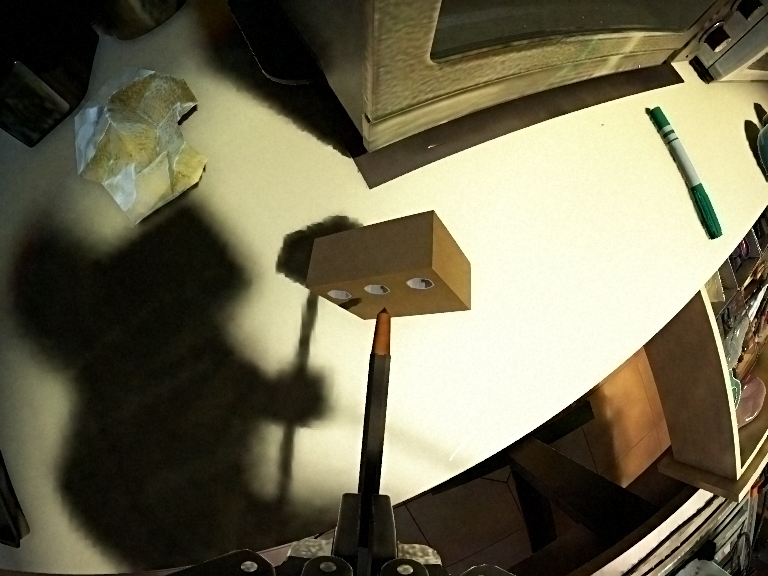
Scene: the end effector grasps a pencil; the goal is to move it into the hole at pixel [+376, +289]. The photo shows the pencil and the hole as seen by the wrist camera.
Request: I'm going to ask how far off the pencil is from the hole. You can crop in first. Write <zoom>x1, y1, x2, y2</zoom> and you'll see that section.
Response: <zoom>330, 250, 470, 390</zoom>
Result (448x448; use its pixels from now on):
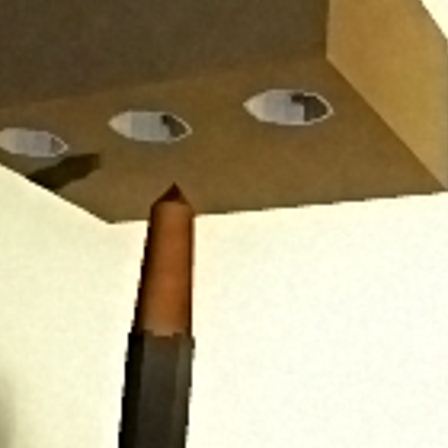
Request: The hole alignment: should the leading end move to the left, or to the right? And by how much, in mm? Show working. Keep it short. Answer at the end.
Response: Leading end at x=174, y=183, hole at x=150, y=126
Gap along the axis ≈ 9.1 mm
Pushed straight in, it lands at x=181, y=112
Its miss has a component of 29.8 px to the right
Scale that way ≈ 8.09 px/mm
Offset = 29.8 / 8.09 = 3.7 mm
=> 3.7 mm left
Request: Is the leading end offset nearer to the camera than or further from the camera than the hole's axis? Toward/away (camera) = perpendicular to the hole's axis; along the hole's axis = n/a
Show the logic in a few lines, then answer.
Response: Leading end at x=174, y=183, hole at x=150, y=126
Gap along the axis ≈ 9.1 mm
Pushed straight in, it lands at x=181, y=112
Its miss has a component of 17.9 px nearer to the camera
Scale that way ≈ 3.05 px/mm
Offset = 17.9 / 3.05 = 5.9 mm
=> nearer
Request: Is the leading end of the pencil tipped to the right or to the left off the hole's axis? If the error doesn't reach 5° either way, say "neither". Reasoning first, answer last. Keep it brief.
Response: Leading end at x=174, y=183
20 mm back along its center line: x=160, y=351
If it were straight, that would be at x=159, y=349
The difference has a component of 1.3 px to the right
At about 8.8 px/mm, that's 1.3 / 8.8 = 0.1 mm
Its back end leans asin(0.1 / 20) = 0° that way
=> neither
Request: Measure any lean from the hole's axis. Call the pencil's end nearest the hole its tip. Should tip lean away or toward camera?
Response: away
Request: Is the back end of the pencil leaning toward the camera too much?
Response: No
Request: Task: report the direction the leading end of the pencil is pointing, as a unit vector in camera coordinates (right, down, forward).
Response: [0.08, -0.95, 0.30]
